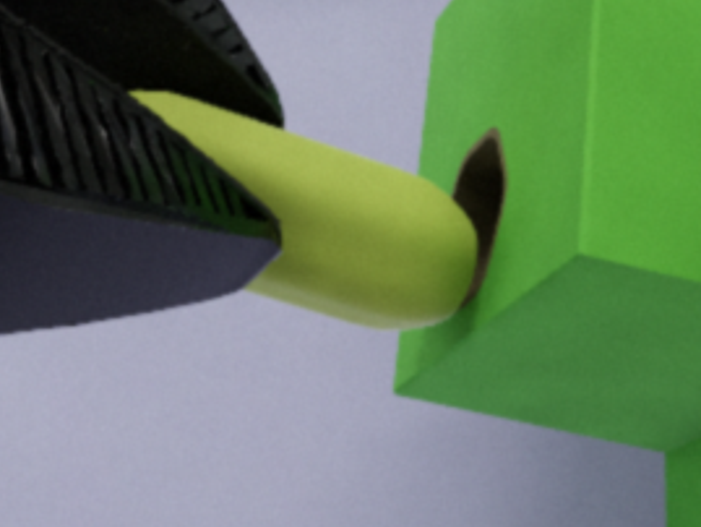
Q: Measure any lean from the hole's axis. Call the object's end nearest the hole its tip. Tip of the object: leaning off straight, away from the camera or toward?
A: Away
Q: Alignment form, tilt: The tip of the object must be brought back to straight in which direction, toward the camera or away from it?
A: The tip must be brought back 5° toward the camera.
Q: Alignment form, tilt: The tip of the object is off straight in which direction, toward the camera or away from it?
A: The tip is off straight by 5° away from the camera.
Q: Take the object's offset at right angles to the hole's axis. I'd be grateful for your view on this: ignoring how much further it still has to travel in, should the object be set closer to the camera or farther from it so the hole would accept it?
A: farther
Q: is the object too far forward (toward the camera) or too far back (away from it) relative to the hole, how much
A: too far forward, 3.6 mm
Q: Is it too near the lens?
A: Yes
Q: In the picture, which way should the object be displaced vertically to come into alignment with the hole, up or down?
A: Up
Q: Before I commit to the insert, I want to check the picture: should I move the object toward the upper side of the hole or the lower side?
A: Move it toward the upper side in the picture.
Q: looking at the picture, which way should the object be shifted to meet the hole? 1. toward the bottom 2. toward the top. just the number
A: 2
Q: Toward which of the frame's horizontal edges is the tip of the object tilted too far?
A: Toward the bottom edge
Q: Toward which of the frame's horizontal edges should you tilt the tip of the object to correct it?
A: Toward the top edge
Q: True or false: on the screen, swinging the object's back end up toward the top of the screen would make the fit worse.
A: True
